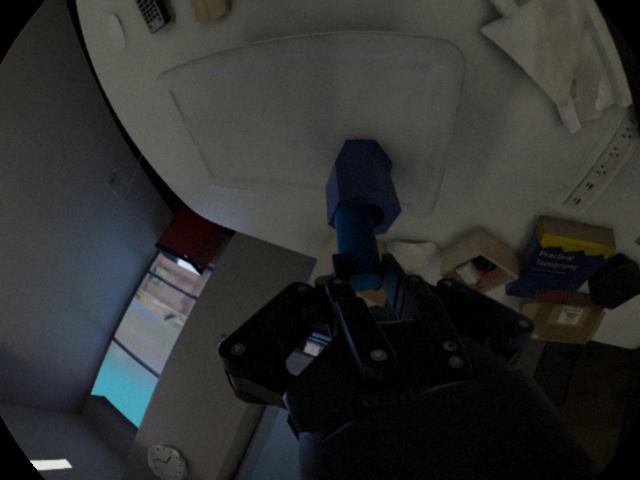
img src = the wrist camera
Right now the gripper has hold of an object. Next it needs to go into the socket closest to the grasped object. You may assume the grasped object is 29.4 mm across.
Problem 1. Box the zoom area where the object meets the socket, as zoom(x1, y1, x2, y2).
zoom(300, 160, 430, 290)
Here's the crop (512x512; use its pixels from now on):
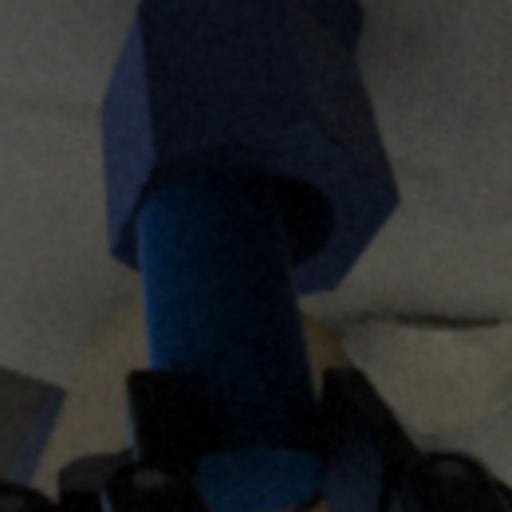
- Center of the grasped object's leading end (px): (208, 219)
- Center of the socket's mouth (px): (255, 229)
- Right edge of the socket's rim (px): (335, 217)
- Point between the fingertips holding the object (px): (239, 413)
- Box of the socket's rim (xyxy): [174, 174, 334, 279]
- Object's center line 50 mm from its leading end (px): (239, 439)
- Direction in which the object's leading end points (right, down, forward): [-0.04, -0.82, 0.56]
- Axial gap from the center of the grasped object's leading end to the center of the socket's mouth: 1.8 mm
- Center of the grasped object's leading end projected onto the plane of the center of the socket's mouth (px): (207, 212)
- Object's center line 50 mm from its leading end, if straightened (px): (237, 437)
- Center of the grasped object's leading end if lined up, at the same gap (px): (256, 236)

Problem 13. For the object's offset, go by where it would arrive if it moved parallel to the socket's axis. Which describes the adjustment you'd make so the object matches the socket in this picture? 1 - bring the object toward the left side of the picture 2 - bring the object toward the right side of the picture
2

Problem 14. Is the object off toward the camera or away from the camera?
toward the camera

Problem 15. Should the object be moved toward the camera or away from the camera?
away from the camera
